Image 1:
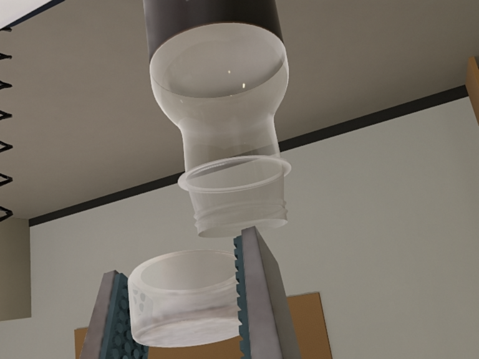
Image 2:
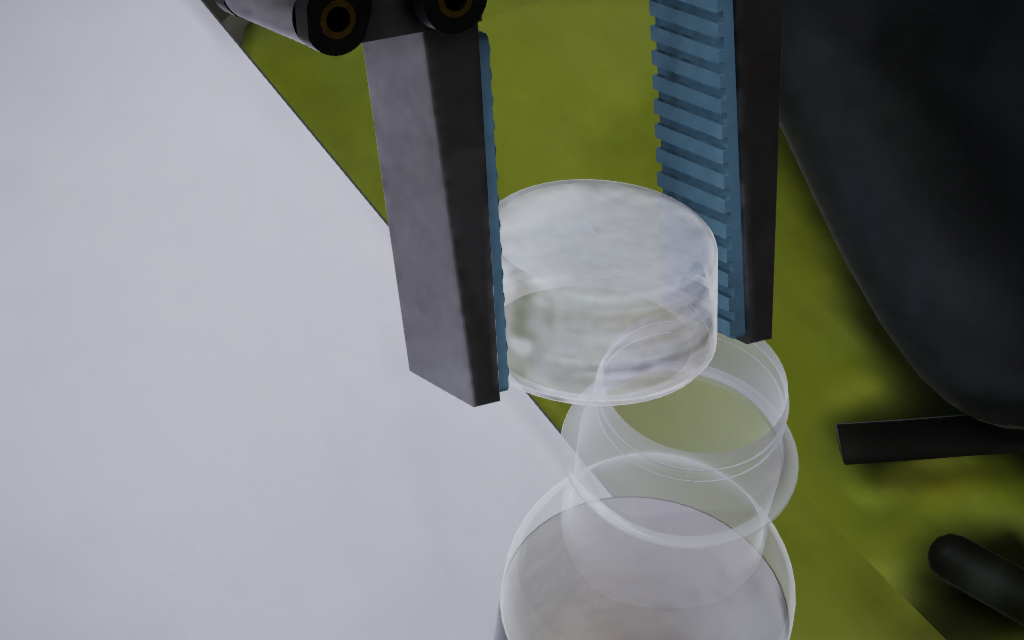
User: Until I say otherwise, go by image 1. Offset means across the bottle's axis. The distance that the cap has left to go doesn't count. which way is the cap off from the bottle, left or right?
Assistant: left
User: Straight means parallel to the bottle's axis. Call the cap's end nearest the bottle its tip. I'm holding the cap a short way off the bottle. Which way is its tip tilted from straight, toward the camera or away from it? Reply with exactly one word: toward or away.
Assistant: away
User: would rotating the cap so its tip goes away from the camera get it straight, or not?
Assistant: no
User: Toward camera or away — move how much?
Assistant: 1 mm toward the camera.
